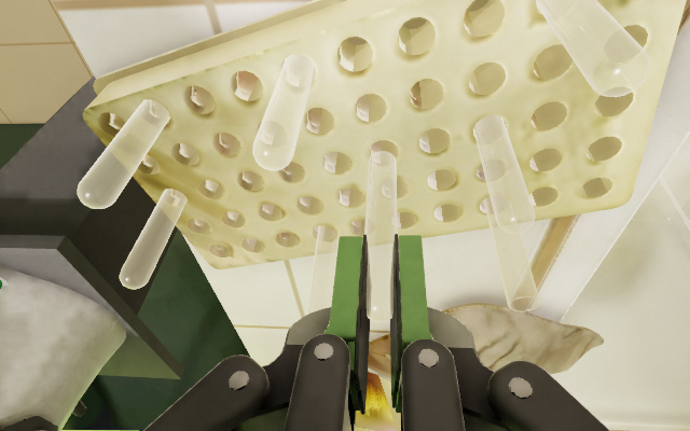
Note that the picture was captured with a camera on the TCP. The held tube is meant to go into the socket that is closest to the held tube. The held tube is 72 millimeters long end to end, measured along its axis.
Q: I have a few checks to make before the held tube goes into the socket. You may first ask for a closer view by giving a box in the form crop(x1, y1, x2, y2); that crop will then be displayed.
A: crop(320, 110, 470, 260)
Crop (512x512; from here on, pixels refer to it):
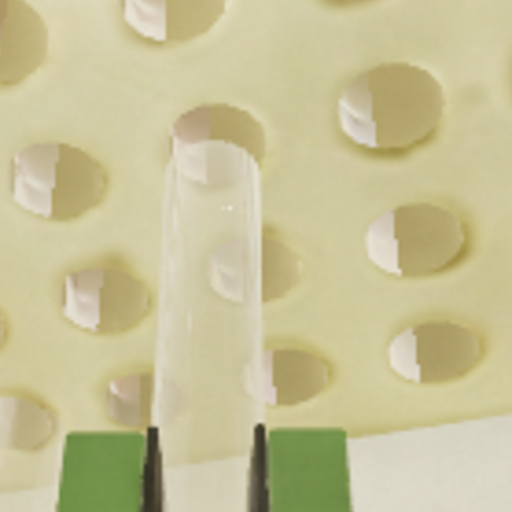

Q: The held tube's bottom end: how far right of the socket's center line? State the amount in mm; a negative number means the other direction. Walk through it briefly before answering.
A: Leading end at [212, 175], socket at [216, 144]
Gap along the axis ≈ 3.4 mm
Pushed straight in, it lands at [212, 157]
Its miss has a component of 3.4 px left
Scale that way ≈ 8.23 px/mm
Offset = 3.4 / 8.23 = 0.4 mm
So: -0.4

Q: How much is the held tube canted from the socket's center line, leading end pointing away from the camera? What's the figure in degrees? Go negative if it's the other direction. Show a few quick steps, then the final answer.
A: Leading end at [212, 175]
30 mm back along its center line: [209, 357]
If it were straight, that would be at [209, 356]
The difference has a component of 1.1 px away from the camera
At about 6.44 px/mm, that's 1.1 / 6.44 = 0.2 mm
Its back end leans asin(0.2 / 30) = 0° that way
So: 0

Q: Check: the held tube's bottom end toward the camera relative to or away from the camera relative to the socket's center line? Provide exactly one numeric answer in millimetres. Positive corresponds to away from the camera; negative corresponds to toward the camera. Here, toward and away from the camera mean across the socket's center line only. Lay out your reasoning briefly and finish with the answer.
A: Leading end at [212, 175], socket at [216, 144]
Gap along the axis ≈ 3.4 mm
Pushed straight in, it lands at [212, 157]
Its miss has a component of 12.6 px away from the camera
Scale that way ≈ 6.5 px/mm
Offset = 12.6 / 6.5 = 1.9 mm
So: 1.9

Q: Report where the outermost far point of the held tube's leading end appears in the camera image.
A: [211, 210]

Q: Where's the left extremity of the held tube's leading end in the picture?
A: [165, 175]

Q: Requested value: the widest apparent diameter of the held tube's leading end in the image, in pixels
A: 93 px

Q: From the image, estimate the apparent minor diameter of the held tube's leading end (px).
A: 72 px

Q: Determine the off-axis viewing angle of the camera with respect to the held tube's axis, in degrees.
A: 40 deg

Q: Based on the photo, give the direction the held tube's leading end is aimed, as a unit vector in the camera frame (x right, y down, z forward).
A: [0.07, -0.74, 0.67]

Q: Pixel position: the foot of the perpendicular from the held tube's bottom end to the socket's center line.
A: [215, 162]
